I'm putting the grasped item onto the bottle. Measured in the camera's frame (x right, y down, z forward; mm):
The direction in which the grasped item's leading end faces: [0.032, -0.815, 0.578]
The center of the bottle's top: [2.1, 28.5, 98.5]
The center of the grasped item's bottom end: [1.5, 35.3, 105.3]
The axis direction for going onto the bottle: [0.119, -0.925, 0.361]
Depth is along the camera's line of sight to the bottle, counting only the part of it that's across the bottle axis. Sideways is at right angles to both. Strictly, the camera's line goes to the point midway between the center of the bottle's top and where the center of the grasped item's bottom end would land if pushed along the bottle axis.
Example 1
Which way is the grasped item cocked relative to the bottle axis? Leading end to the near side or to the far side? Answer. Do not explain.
Far side
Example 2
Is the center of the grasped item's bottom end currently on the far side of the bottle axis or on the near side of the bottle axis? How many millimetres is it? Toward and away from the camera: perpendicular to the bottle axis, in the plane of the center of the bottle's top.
8.8 mm to the far side
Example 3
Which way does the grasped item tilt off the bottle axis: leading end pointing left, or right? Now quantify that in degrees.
5° left
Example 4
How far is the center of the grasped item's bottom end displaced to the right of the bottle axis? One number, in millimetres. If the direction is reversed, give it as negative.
-0.2
